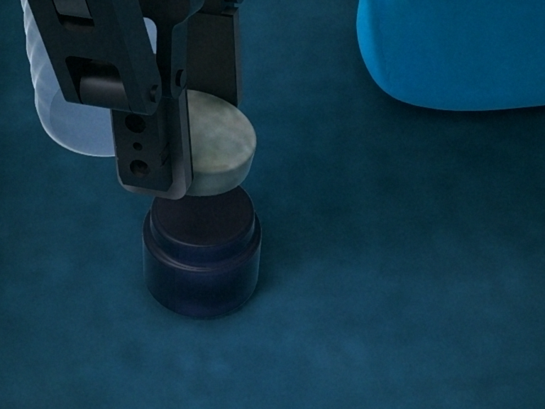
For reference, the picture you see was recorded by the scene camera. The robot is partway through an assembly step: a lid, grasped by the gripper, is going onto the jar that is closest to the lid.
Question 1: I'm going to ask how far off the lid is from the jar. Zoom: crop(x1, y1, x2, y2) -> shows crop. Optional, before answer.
crop(90, 60, 360, 330)
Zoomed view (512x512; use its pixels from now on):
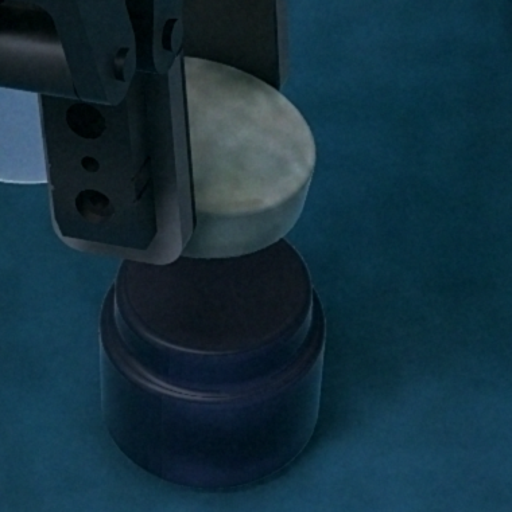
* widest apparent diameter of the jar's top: 196 px
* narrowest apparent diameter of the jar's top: 144 px
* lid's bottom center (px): (185, 178)

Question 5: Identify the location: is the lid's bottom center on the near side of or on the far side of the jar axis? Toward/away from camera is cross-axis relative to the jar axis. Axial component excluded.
near side

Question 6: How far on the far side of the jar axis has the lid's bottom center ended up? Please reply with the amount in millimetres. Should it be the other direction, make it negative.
-6.7
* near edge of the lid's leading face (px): (185, 258)
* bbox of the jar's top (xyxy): [115, 210, 312, 355]
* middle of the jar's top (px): (214, 281)
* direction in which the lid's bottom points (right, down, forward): [-0.22, 0.73, 0.65]
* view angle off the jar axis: 42°

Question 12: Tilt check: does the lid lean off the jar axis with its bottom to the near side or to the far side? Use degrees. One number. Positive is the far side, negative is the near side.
-6
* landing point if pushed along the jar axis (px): (182, 309)
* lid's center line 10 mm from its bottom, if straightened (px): (186, 135)

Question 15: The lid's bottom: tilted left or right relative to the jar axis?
left

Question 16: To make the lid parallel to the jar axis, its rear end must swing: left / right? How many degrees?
left, 10°
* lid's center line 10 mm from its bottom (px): (196, 132)

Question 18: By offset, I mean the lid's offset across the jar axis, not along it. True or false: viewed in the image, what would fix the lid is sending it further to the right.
True

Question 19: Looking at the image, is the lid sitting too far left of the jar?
Yes
